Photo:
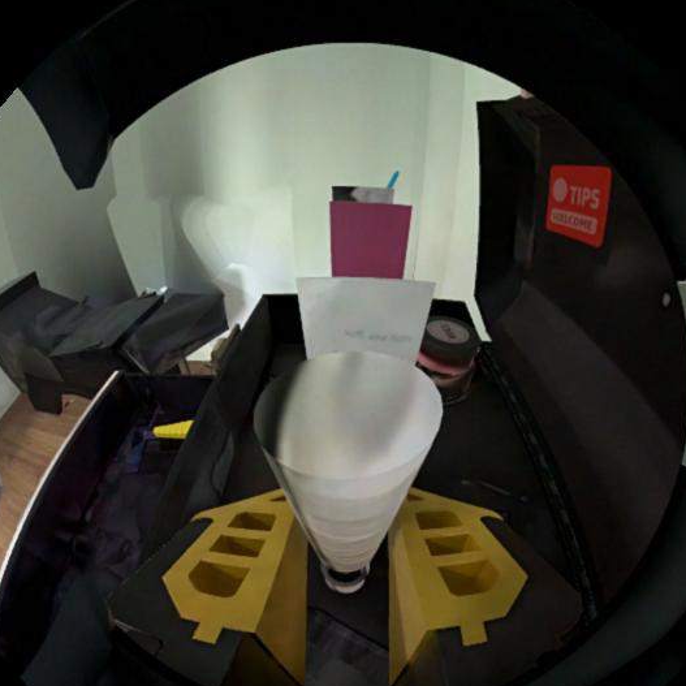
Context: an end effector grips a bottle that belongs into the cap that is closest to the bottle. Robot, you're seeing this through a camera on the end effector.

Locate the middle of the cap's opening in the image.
(345, 564)

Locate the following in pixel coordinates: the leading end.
(345, 556)

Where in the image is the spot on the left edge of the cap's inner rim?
(325, 563)

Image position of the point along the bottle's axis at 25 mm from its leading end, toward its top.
(345, 542)

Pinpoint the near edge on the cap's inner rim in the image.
(344, 582)

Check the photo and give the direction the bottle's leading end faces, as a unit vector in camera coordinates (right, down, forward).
[-0.01, 0.72, 0.69]

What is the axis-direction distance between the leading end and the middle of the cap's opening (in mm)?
8.3

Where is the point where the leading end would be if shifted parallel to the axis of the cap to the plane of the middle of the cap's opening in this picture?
(344, 561)

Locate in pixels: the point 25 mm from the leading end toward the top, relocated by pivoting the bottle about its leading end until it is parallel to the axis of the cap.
(346, 538)

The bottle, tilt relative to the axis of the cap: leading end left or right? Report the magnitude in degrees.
0.3° right

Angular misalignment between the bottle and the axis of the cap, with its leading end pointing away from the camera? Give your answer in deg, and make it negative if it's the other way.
4.0

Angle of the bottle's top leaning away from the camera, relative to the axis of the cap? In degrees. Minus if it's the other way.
-4.0
